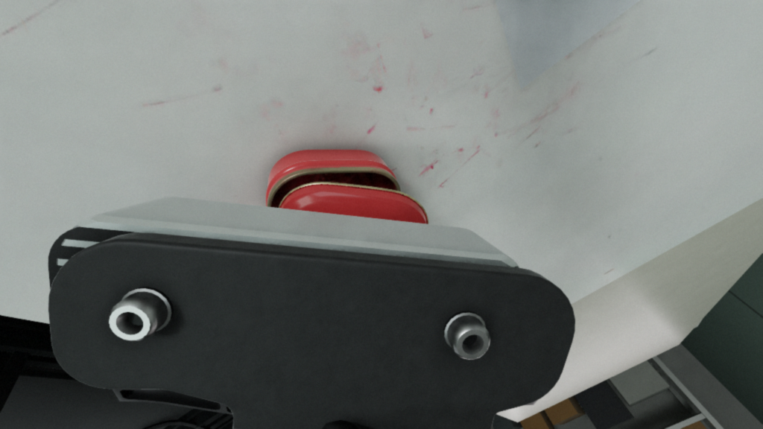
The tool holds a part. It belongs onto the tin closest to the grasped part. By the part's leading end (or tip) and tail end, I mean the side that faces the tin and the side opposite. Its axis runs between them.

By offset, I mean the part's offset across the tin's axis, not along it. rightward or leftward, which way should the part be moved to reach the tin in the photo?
leftward
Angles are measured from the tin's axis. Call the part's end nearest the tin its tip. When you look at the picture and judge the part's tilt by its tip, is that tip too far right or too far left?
The tip is too far right.
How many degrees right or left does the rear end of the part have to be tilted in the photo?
15° right.
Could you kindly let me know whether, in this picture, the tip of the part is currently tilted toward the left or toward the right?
The tip is tilted toward the right.
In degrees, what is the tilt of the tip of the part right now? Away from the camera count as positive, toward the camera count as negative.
+6°
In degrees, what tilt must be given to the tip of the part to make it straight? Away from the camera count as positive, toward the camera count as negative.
-6°
